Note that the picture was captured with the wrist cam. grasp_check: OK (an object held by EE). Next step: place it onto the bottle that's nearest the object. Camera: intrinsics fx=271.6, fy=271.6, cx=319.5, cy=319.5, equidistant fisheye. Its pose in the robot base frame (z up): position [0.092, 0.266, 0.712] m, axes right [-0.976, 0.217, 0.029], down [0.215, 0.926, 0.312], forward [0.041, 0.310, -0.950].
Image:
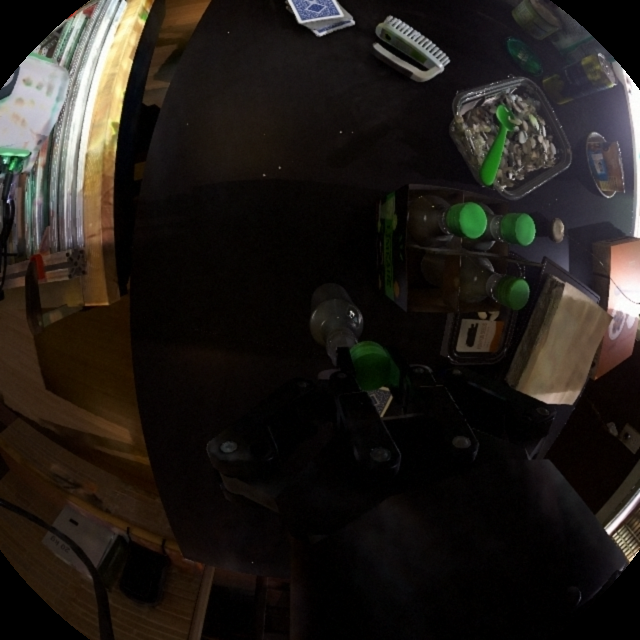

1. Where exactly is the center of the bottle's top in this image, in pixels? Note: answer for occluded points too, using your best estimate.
(345,356)
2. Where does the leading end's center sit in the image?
(366,359)
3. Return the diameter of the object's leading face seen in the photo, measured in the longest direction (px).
40 px
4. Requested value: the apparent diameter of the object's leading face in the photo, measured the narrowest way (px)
35 px
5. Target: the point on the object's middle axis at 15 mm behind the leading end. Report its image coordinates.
(370,370)
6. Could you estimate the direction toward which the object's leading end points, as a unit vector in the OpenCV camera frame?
[-0.02, -0.31, 0.95]
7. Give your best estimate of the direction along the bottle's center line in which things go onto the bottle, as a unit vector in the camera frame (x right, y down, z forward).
[-0.03, -0.31, 0.95]
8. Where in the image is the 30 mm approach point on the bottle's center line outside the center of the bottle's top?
(350,378)
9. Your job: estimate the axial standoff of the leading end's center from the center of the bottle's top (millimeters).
21.7 mm
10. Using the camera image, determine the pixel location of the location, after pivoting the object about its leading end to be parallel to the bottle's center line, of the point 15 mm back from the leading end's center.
(370,371)
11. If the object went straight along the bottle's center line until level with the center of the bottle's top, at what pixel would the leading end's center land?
(360,345)
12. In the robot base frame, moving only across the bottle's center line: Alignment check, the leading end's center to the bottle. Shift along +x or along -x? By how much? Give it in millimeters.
+x, 12.0 mm
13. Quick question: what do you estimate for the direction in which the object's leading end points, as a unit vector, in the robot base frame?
[-0.01, 0.00, -1.00]
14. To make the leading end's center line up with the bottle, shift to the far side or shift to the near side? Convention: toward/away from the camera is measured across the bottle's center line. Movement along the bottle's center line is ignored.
far side
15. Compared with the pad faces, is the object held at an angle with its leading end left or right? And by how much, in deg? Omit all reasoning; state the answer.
0°
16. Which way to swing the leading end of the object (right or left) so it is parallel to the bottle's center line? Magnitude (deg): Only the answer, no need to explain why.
0°
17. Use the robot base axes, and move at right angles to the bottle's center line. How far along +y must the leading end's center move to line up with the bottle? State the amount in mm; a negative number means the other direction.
+5.9
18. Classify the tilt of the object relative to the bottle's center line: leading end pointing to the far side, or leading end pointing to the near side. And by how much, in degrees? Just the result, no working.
0°
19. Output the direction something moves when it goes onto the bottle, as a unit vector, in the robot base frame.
[0.00, 0.00, -1.00]
